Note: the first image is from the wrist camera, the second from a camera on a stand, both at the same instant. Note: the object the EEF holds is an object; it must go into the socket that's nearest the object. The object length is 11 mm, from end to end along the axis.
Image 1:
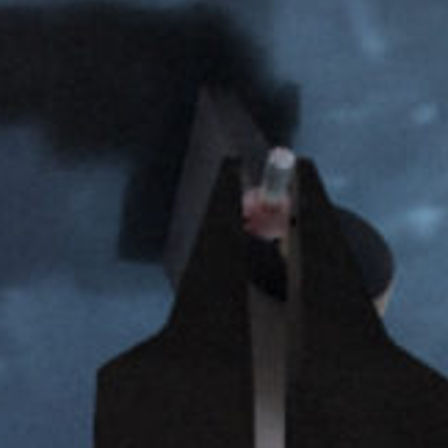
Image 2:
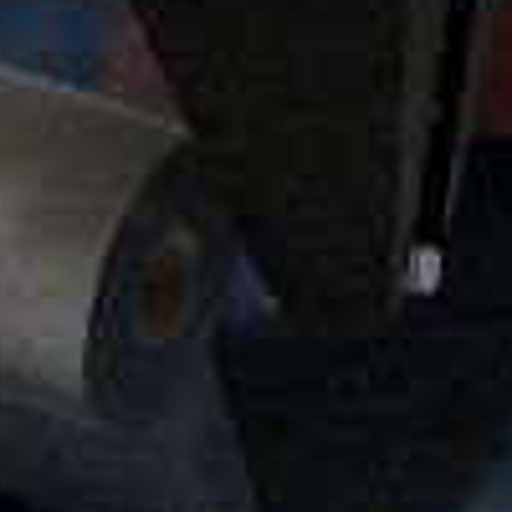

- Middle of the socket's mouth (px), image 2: (166, 286)
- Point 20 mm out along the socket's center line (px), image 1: (354, 96)
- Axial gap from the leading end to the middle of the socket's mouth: 0.30 cm
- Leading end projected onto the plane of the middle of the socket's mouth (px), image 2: (215, 239)
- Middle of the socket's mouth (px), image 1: (311, 252)
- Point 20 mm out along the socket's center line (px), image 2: (488, 398)
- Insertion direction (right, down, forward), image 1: [-0.15, 0.78, 0.60]
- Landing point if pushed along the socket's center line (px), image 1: (260, 244)
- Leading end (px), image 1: (265, 222)
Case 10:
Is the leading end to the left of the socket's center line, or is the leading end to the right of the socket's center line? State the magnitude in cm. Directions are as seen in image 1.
Left, 0.53 cm
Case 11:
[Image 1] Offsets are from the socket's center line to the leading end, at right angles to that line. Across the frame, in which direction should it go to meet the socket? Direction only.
right
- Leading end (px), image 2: (261, 255)
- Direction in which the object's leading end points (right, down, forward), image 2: [-0.90, -0.08, 0.42]
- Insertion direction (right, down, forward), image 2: [-0.90, -0.30, 0.32]
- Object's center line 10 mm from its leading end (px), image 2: (419, 269)
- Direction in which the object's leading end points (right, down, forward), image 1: [-0.10, 0.62, 0.78]
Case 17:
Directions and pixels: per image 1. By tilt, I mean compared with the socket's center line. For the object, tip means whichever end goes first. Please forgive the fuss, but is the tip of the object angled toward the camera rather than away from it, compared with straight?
No
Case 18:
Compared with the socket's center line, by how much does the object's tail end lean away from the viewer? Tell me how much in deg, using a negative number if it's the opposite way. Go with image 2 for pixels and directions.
-7
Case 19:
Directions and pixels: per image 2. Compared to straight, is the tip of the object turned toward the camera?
No
